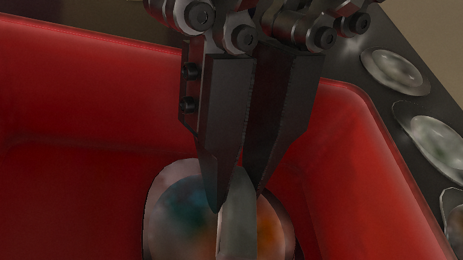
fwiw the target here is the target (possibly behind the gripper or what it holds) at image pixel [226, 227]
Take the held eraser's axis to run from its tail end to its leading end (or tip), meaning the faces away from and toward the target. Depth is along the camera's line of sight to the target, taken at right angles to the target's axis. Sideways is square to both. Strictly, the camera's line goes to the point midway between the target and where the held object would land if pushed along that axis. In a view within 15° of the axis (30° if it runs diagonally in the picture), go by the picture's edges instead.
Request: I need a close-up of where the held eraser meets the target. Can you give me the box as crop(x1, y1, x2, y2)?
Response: crop(140, 70, 330, 260)
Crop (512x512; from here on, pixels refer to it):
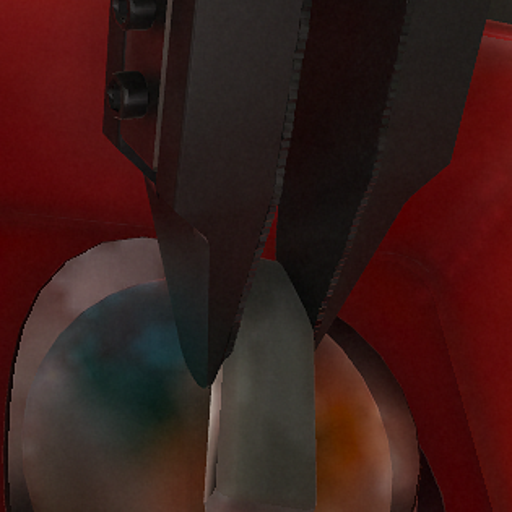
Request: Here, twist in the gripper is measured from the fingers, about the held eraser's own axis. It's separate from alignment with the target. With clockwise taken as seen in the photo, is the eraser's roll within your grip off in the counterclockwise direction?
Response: No
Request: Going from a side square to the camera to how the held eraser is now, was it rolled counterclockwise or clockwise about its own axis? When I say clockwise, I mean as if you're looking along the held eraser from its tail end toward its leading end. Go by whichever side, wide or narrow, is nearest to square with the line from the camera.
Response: counterclockwise
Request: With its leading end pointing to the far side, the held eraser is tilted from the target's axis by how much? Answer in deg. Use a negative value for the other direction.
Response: 1
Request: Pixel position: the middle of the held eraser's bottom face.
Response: (252, 398)
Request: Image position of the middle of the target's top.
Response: (233, 424)
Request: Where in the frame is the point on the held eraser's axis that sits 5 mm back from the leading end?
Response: (264, 382)
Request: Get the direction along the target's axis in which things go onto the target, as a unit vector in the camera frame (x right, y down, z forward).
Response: [-0.31, 0.64, 0.70]
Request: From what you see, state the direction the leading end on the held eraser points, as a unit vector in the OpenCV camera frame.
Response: [-0.30, 0.63, 0.72]
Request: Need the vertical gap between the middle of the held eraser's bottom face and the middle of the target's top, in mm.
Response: 8.8
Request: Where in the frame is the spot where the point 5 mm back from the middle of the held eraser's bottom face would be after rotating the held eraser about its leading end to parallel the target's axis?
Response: (264, 381)
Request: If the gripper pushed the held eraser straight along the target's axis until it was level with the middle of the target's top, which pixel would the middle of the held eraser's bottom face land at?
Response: (233, 426)
